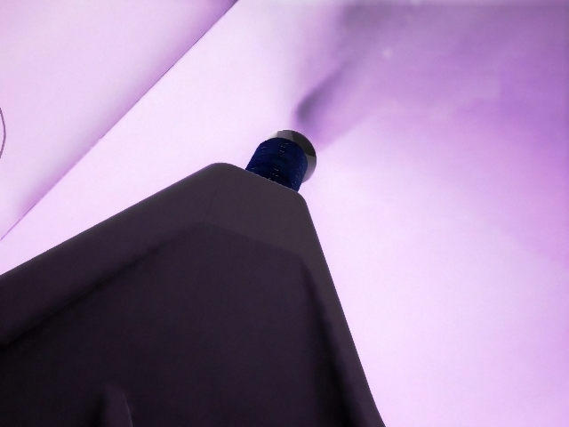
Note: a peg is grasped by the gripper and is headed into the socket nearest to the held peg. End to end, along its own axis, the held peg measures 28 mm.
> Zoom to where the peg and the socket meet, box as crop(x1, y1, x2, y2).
crop(230, 60, 360, 190)
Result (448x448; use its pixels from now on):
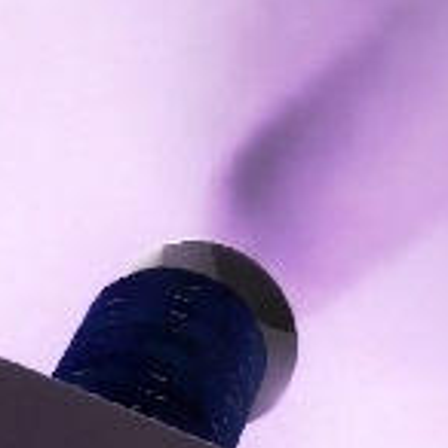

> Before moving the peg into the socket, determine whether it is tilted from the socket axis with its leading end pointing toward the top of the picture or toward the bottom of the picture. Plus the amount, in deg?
up, 7 deg

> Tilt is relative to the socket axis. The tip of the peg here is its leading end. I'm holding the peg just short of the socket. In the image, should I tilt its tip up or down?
Down

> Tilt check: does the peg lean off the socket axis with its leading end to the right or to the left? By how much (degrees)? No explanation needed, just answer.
left, 8 deg

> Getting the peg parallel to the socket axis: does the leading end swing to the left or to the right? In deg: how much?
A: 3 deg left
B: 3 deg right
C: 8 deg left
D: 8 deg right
D

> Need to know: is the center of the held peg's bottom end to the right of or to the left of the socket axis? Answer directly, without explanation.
right

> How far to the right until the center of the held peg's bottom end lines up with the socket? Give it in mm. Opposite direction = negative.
-1

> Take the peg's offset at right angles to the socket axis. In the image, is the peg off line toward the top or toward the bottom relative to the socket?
Toward the top

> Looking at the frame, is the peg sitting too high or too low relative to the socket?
Too high

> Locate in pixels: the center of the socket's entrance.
[201, 337]

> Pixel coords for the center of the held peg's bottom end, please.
[174, 347]

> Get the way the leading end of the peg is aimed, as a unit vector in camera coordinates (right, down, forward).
[0.21, -0.52, 0.82]

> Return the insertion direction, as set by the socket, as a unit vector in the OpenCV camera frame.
[0.35, -0.40, 0.85]

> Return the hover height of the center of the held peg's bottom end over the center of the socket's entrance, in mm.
7 mm

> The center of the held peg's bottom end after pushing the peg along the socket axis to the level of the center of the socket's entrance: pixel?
[230, 296]

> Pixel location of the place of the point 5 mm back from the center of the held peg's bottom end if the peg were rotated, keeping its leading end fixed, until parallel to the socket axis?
[130, 388]

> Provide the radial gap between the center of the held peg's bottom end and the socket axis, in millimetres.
3 mm

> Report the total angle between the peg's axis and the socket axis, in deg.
11 deg
